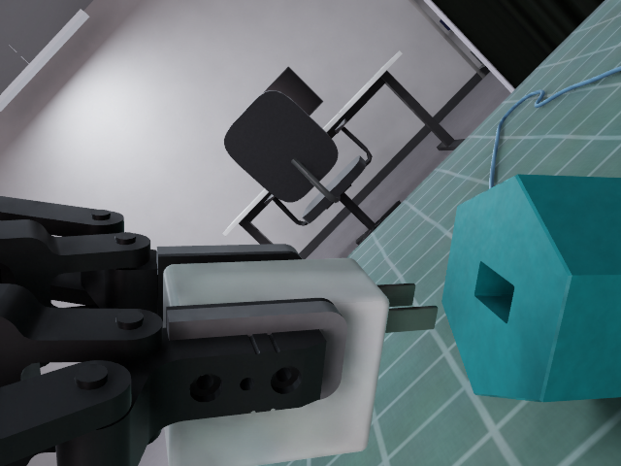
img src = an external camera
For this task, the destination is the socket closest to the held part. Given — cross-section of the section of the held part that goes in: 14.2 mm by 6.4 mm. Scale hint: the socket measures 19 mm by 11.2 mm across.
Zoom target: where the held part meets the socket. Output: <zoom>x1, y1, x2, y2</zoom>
<zoom>331, 120, 621, 410</zoom>
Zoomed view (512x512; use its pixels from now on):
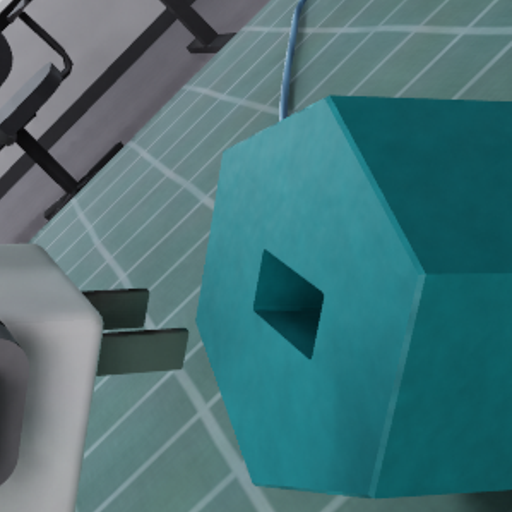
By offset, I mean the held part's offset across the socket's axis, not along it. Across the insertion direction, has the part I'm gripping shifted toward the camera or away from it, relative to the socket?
It has shifted toward the camera.
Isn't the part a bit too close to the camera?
Yes
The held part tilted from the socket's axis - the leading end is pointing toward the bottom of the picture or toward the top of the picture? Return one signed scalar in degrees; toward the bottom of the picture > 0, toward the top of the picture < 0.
-2
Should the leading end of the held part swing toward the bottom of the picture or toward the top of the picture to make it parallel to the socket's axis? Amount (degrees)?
down, 2°
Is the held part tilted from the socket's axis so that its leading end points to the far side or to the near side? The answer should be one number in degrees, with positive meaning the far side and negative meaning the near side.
3
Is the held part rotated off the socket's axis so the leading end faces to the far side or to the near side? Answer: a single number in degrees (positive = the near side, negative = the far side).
-3
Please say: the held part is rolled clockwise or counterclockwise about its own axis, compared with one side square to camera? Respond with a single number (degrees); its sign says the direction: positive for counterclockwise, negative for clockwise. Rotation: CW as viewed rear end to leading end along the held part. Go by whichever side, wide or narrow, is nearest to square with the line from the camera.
-30
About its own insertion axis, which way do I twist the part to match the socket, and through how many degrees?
Counterclockwise, through 3 degrees.
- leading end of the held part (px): (164, 327)
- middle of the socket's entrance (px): (286, 302)
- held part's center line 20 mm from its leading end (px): (38, 335)
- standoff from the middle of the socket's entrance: 24 mm
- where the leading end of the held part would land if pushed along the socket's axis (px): (309, 324)
